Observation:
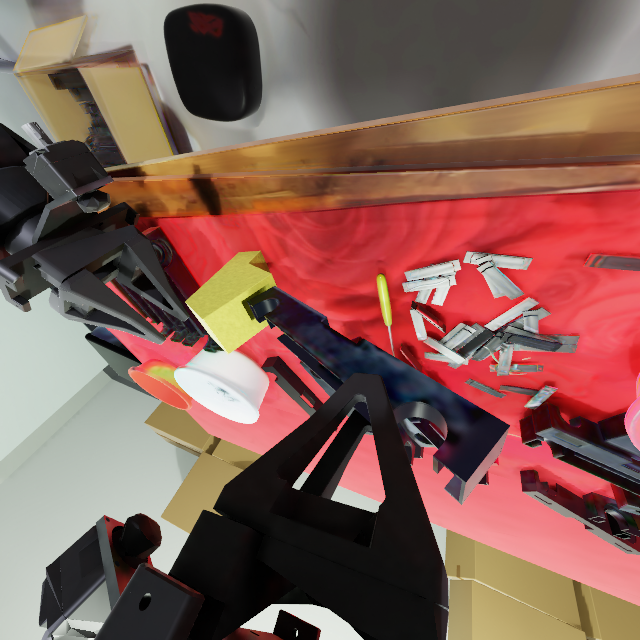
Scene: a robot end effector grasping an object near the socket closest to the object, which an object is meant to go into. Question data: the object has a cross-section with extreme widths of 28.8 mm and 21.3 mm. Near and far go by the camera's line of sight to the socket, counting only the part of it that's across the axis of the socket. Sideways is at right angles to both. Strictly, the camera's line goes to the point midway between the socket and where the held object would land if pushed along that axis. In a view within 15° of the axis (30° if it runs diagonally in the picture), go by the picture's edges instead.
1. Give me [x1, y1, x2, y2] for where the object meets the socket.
[210, 220, 380, 390]
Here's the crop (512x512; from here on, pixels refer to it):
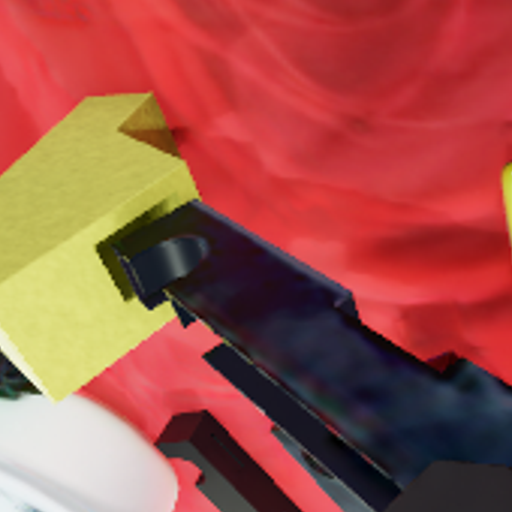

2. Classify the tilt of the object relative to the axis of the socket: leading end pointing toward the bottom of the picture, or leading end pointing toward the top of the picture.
up

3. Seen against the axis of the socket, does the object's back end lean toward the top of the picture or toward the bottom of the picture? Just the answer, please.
down

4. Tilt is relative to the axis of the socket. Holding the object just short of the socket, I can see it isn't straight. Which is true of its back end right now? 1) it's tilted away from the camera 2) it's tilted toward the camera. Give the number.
2

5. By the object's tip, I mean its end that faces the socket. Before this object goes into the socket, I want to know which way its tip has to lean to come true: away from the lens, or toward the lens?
Toward the lens

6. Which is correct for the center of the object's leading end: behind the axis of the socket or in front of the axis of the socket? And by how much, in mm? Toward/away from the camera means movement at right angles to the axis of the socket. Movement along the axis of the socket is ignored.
behind, 3 mm

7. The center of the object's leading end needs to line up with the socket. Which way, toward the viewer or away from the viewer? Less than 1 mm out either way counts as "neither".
toward

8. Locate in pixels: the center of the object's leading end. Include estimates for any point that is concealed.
[167, 250]

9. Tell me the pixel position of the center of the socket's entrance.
[151, 247]

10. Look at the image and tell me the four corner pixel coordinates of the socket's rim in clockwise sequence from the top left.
[92, 246], [176, 190], [203, 249], [125, 304]

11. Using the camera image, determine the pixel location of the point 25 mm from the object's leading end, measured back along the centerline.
[206, 279]

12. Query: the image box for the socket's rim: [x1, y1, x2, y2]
[92, 190, 203, 304]

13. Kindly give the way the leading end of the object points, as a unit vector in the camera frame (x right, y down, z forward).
[-0.58, -0.37, 0.72]

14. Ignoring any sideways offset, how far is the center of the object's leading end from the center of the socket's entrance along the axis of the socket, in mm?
3 mm

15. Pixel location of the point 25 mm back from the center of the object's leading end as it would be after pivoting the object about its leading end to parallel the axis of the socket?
[212, 277]

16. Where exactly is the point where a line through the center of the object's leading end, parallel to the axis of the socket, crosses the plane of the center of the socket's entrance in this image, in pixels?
[162, 247]
